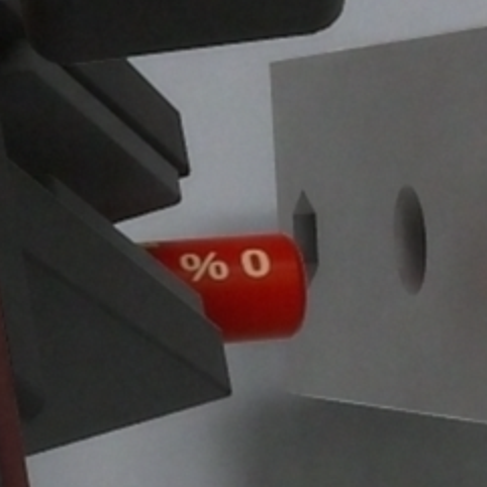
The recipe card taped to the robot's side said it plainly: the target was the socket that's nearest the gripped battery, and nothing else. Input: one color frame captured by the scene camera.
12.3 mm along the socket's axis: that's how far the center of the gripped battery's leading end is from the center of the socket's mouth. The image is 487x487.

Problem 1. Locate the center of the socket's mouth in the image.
(409, 240)
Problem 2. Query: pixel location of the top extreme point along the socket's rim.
(406, 184)
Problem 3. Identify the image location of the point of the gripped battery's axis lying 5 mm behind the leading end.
(245, 288)
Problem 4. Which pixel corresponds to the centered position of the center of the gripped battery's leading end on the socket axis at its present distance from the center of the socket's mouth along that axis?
(287, 247)
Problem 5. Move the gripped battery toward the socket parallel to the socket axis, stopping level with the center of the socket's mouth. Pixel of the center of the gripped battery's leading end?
(418, 277)
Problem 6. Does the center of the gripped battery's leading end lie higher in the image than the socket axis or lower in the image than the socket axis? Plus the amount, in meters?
Lower, 0.0036 m
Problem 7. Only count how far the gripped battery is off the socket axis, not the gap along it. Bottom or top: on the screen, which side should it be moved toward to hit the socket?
top
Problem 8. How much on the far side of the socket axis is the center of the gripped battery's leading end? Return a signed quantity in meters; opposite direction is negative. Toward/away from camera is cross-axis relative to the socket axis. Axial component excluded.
-0.0021
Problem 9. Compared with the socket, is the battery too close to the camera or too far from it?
Too close
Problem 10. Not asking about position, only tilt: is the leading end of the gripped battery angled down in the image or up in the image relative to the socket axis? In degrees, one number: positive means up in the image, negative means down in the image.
1
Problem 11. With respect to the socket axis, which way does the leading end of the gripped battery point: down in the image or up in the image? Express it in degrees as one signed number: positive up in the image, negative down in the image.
1
